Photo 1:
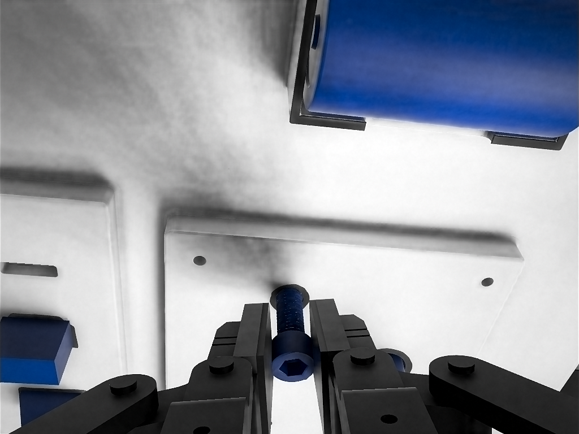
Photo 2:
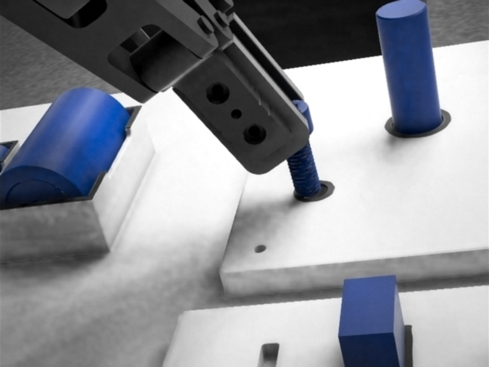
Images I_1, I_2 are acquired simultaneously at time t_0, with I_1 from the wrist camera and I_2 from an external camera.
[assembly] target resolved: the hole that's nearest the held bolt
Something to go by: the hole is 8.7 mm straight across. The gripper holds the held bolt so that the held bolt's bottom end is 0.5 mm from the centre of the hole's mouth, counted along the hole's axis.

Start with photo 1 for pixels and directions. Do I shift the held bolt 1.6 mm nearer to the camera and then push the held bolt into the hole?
Not yet. That move goes the wrong way. Tilt the held bolt's rear end 2 degrees further from the camera, pivoting on its leading end. Shift the held bolt 1.6 mm further from the camera. Then push it straight in.
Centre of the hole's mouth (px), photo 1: (289, 299)
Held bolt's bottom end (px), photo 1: (288, 296)
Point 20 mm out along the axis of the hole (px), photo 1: (292, 348)
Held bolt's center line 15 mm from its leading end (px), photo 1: (290, 331)
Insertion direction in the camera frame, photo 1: [-0.03, -0.60, 0.80]
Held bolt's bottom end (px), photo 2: (308, 191)
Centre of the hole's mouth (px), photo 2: (314, 190)
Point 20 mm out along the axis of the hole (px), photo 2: (301, 134)
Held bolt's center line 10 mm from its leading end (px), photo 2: (301, 163)
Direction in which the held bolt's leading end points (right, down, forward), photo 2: [0.26, 0.85, 0.46]
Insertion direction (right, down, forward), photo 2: [0.22, 0.85, 0.48]
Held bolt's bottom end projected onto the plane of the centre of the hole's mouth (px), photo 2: (308, 192)
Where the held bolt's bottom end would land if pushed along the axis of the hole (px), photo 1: (288, 295)
